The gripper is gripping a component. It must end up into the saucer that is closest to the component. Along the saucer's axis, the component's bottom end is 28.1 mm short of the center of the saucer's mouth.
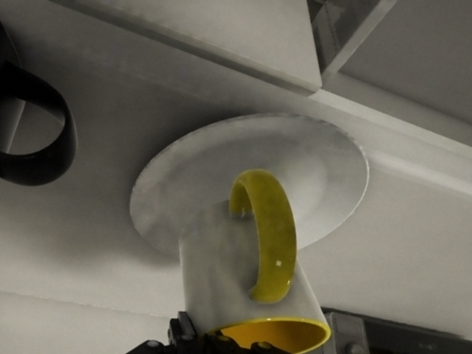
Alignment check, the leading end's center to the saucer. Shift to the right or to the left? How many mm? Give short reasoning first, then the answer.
Leading end at (226, 237), saucer at (230, 219)
Gap along the axis ≈ 28.1 mm
Pushed straight in, it lands at (226, 209)
Its miss has a component of 3.6 px to the left
Scale that way ≈ 1.18 px/mm
Offset = 3.6 / 1.18 = 3.1 mm
Answer: Right, 3.1 mm
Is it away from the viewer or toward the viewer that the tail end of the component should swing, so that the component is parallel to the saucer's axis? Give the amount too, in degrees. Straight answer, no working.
Away, 11°
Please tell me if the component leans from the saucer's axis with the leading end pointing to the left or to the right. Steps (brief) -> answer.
Leading end at (226, 237)
50 mm back along its center line: (238, 287)
If it were straight, that would be at (226, 293)
The difference has a component of 11.9 px to the right
At about 1.41 px/mm, that's 11.9 / 1.41 = 8.4 mm
Its tail end leans asin(8.4 / 50) = 10° that way, so its leading end points to the left
Answer: Left
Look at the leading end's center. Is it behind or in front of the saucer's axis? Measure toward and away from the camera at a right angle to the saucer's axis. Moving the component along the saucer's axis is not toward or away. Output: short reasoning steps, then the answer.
Leading end at (226, 237), saucer at (230, 219)
Gap along the axis ≈ 28.1 mm
Pushed straight in, it lands at (226, 209)
Its miss has a component of 9.8 px toward the viewer
Scale that way ≈ 0.69 px/mm
Offset = 9.8 / 0.69 = 14.2 mm
Answer: In front
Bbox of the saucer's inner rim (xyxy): [132, 119, 362, 262]
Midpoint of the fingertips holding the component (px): (188, 324)
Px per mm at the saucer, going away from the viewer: 0.7
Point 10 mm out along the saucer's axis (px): (230, 228)
